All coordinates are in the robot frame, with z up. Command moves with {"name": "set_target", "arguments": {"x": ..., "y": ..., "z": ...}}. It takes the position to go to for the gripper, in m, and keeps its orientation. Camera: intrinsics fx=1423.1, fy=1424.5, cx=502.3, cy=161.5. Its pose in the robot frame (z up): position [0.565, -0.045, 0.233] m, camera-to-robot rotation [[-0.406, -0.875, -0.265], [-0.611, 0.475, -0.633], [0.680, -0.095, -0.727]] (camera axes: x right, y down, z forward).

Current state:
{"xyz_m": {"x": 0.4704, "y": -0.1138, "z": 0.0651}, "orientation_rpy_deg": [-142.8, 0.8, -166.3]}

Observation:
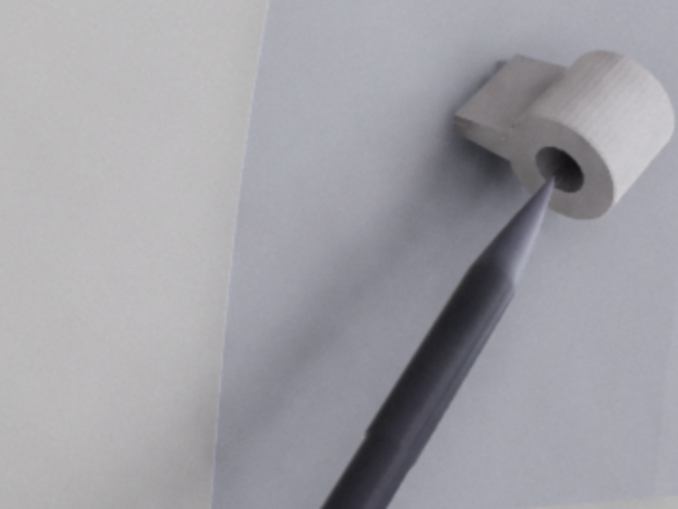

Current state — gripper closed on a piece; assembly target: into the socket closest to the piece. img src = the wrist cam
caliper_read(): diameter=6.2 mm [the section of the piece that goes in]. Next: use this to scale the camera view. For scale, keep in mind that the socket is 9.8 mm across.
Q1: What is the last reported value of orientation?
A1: [-142.8, 0.8, -166.3]
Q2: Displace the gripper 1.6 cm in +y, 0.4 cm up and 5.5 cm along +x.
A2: {"name": "set_target", "arguments": {"x": 0.5254, "y": -0.0978, "z": 0.0691}}
